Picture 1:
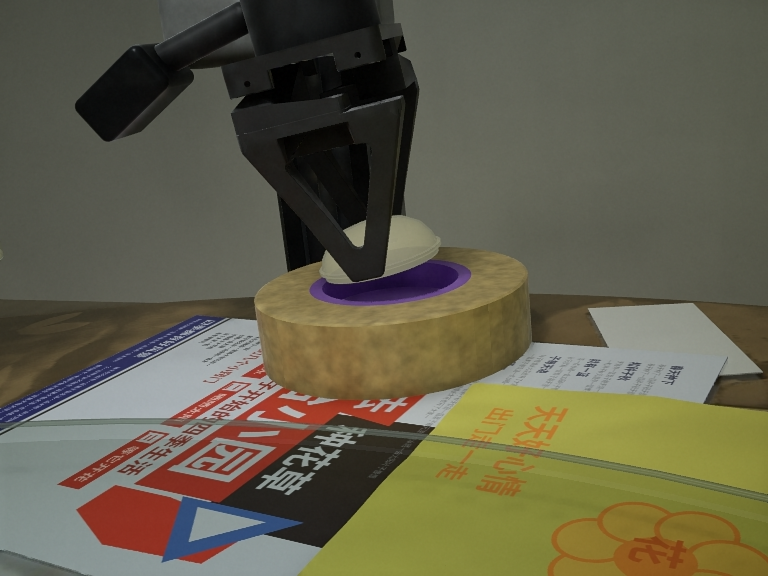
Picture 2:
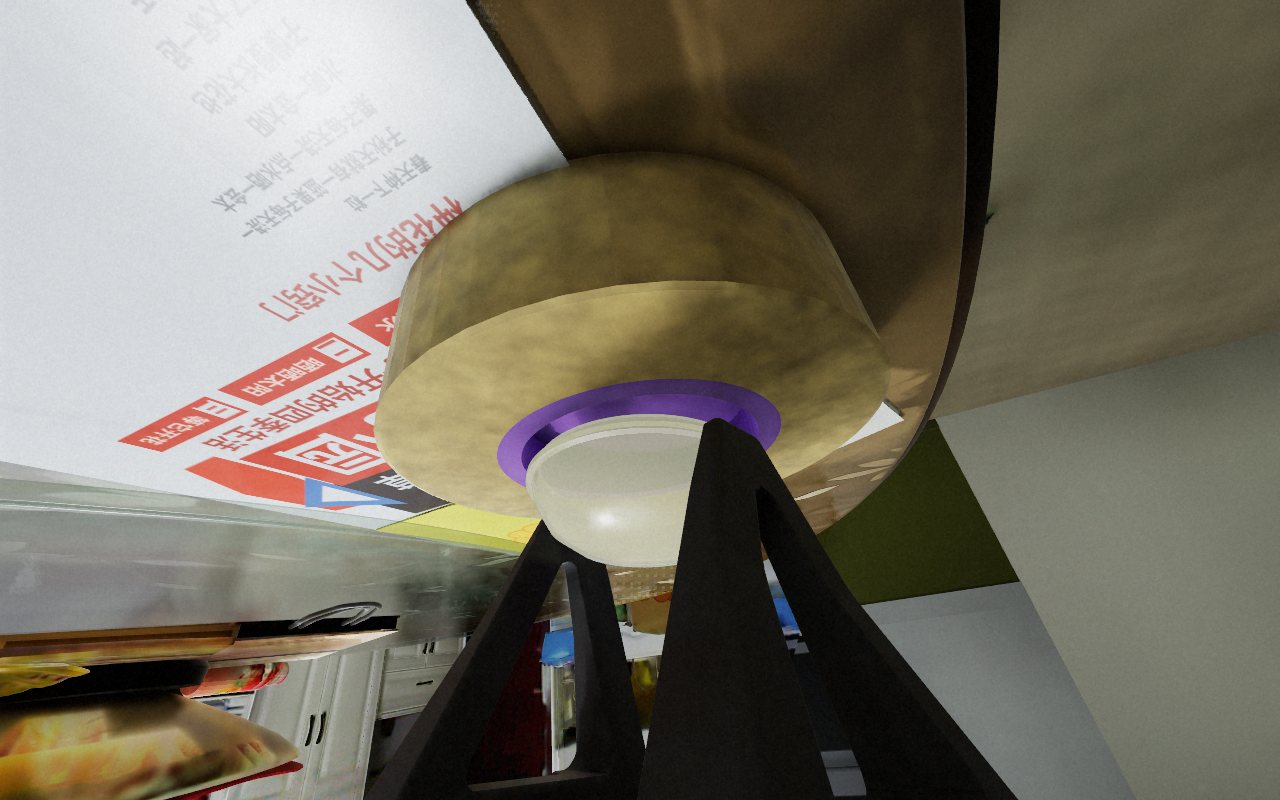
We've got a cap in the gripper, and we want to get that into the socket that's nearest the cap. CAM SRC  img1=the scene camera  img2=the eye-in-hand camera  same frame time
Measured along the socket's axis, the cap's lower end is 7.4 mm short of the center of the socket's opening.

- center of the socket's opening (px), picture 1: (390, 280)
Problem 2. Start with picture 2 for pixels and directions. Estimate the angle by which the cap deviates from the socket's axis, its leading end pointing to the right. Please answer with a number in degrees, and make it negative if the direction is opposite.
+6
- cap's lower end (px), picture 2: (644, 474)
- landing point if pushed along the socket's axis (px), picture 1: (383, 279)
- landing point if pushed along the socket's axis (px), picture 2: (641, 447)
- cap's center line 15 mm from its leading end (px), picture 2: (646, 532)
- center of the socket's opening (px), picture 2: (641, 454)
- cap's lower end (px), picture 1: (382, 263)
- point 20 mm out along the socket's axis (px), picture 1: (385, 238)
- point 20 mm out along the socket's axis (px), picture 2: (651, 528)
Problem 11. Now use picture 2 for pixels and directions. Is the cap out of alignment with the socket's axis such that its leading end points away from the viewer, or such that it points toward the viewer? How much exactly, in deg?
7° away
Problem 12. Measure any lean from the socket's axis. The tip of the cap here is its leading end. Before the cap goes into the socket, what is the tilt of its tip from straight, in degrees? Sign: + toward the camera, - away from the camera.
-7°
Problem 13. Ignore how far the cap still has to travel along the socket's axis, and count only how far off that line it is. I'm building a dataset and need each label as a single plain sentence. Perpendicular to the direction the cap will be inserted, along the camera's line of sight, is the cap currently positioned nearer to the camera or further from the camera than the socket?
It is positioned nearer to the camera.
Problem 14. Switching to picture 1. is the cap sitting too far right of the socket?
no
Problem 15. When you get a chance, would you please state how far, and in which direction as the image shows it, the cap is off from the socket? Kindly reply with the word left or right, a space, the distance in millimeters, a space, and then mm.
left 3 mm
